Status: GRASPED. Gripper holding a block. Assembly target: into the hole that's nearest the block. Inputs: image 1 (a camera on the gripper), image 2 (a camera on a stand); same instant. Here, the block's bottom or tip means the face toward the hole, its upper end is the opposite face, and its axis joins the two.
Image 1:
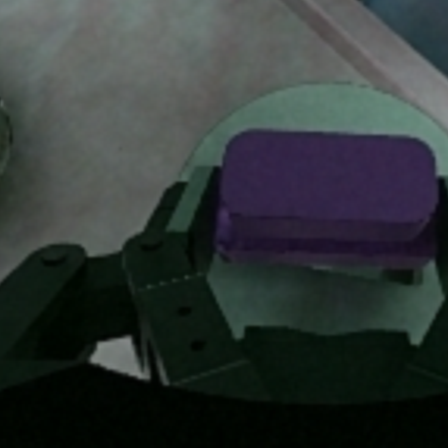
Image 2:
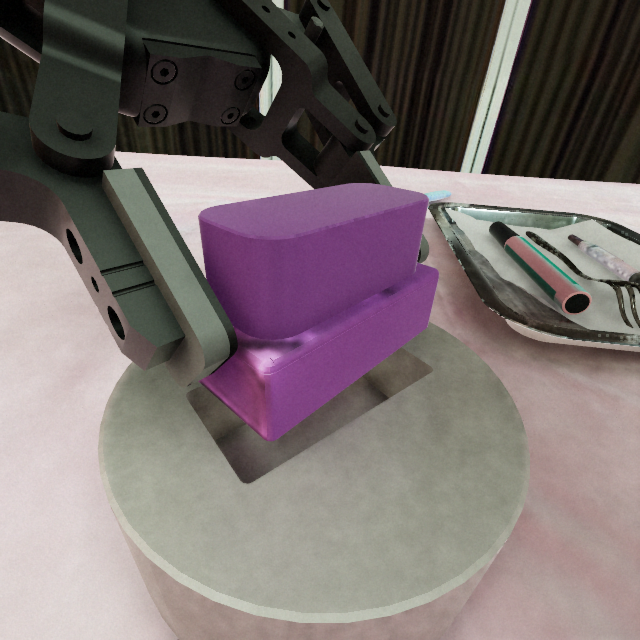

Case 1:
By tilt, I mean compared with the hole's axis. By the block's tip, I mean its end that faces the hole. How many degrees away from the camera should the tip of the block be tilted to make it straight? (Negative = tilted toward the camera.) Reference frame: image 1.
-1.8°
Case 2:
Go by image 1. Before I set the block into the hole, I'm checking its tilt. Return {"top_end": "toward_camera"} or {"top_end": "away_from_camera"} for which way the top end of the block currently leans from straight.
{"top_end": "toward_camera"}
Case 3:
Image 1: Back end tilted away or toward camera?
toward
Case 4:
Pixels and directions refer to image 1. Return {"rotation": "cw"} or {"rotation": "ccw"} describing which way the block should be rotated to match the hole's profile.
{"rotation": "cw"}
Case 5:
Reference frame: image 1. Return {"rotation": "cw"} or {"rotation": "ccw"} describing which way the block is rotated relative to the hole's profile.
{"rotation": "ccw"}
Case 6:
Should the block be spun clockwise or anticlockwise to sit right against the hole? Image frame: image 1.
clockwise
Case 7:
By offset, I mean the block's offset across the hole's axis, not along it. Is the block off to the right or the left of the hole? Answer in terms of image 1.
It's off to the left.
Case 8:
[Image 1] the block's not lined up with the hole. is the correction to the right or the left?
to the right
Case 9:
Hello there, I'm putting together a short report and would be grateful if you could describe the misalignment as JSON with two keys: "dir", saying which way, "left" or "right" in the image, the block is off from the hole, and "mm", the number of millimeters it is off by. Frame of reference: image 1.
{"dir": "left", "mm": 2}
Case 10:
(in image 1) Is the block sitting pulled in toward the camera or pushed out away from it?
Pulled in toward the camera, 2 mm.
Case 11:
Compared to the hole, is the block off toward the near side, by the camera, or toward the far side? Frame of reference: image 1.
Toward the near side, 2 mm.
